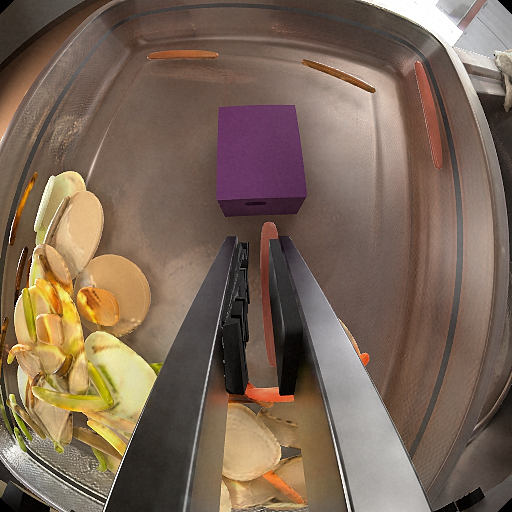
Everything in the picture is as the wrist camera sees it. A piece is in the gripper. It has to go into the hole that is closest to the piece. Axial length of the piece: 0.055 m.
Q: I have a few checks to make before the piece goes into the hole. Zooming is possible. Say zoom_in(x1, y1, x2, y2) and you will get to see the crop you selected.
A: zoom_in(220, 160, 320, 260)
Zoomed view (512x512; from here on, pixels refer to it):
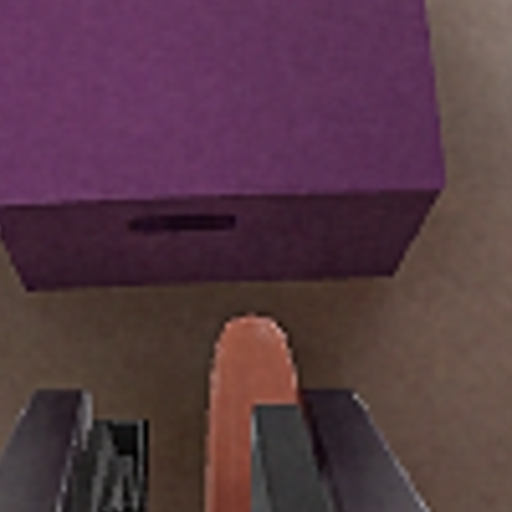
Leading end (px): (250, 316)
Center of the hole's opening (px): (183, 223)
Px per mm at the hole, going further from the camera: 4.3
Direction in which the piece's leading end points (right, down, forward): [-0.05, -0.99, 0.09]
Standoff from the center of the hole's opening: 7.9 mm
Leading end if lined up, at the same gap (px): (187, 324)
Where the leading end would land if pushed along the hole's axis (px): (244, 214)
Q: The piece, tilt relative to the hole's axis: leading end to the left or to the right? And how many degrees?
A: Left, 1 degree
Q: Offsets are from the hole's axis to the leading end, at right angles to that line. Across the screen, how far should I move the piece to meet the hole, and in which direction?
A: 4.6 mm to the left
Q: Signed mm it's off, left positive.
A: -4.6 mm
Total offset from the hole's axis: 4.8 mm
